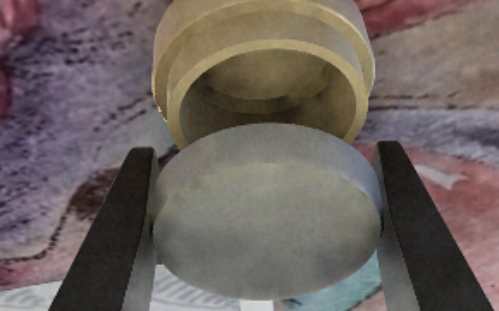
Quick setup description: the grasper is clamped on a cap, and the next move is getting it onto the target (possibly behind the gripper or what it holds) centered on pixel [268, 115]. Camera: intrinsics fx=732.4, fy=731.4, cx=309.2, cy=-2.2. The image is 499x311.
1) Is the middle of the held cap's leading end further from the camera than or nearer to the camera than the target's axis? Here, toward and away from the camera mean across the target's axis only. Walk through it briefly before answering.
Leading end at (267, 198), target at (268, 115)
Gap along the axis ≈ 4.4 mm
Pushed straight on, it lands at (265, 178)
Its miss has a component of 62.2 px further from the camera
Scale that way ≈ 3.82 px/mm
Offset = 62.2 / 3.82 = 16.3 mm
Answer: further

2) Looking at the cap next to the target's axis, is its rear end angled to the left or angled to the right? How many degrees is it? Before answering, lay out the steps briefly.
Leading end at (267, 198)
10 mm back along its center line: (268, 248)
If it were straight, that would be at (272, 248)
The difference has a component of 3.7 px to the left
At about 6.09 px/mm, that's 3.7 / 6.09 = 0.6 mm
Its rear end leans asin(0.6 / 10) = 3° that way, so its leading end points to the right
Answer: 3 deg left

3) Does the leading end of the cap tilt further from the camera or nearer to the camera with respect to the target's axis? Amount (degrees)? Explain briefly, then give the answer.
If it were straight, the cap would be seen about 53° from end-on
It's seen about 53° from end-on
Its rear end leans 53 - 53 = 0°
Answer: 0 deg

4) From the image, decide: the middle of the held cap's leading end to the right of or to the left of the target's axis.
left
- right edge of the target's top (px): (368, 103)
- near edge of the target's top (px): (261, 38)
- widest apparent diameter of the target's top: 203 px
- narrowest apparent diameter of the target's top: 140 px
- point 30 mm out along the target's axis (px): (286, 278)
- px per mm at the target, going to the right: 6.0
